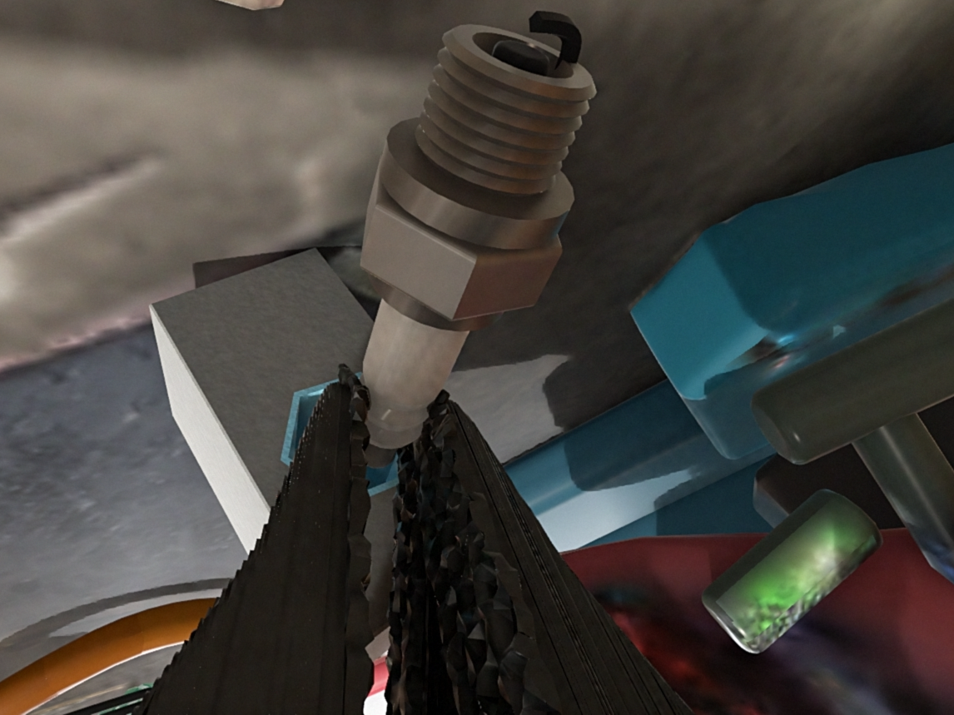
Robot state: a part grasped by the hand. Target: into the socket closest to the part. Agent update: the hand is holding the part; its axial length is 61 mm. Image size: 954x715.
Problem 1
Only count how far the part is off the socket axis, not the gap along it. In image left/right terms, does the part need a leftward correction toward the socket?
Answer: Yes
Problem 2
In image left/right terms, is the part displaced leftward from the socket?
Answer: No
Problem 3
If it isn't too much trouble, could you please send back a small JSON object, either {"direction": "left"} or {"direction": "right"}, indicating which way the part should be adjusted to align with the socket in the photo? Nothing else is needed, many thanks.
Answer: {"direction": "left"}
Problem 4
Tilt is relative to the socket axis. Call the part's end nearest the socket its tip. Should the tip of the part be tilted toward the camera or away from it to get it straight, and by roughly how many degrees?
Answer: Away from the camera, 10°
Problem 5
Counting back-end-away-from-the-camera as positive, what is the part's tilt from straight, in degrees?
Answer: 10 degrees
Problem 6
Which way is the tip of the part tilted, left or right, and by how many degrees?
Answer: Left, 2 degrees
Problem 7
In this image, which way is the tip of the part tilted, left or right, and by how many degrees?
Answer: Left, 2 degrees
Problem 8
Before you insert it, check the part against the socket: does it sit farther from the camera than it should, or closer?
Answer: Closer
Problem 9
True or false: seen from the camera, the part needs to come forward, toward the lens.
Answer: False
